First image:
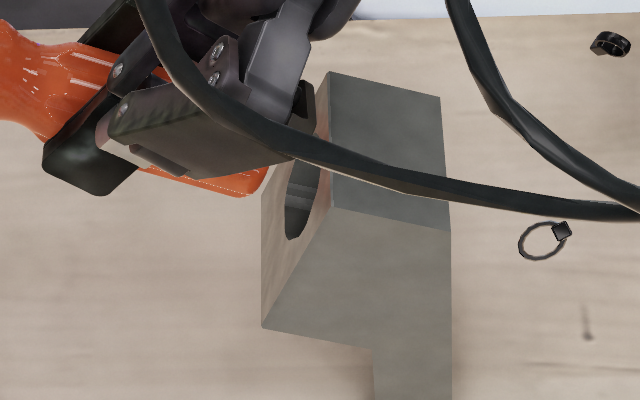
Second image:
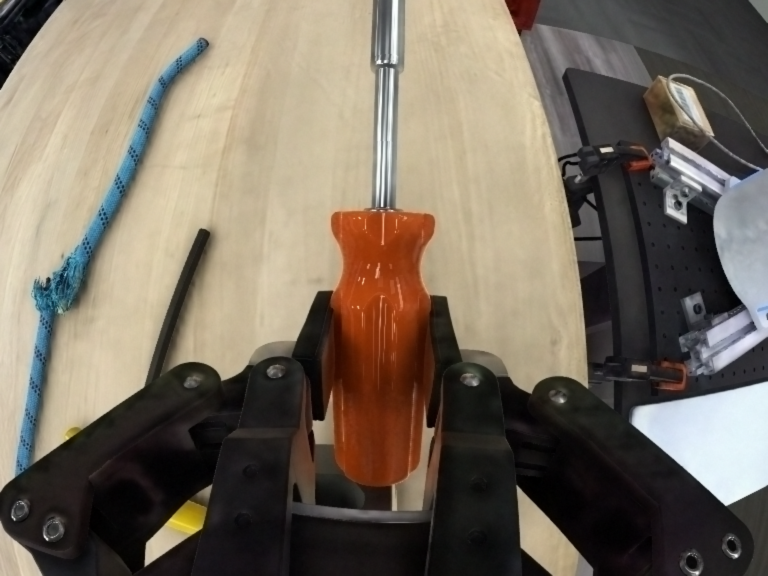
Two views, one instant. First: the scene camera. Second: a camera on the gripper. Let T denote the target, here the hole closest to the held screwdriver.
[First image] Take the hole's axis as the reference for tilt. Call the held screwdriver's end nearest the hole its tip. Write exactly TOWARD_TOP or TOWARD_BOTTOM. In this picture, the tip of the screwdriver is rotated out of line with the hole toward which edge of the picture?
TOWARD_BOTTOM
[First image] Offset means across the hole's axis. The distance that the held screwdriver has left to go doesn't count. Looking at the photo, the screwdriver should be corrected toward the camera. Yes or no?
Yes
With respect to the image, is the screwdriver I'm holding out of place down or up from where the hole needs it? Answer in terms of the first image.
up
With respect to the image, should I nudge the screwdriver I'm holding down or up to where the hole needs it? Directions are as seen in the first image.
down
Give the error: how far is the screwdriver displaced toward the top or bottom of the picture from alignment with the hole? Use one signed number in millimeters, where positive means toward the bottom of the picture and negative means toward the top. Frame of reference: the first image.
-7 mm
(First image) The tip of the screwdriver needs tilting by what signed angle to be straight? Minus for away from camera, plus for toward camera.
-2°
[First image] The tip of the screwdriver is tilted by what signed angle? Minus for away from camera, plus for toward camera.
+2°
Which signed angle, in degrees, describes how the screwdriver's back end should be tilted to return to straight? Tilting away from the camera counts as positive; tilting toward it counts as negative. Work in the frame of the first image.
-2°
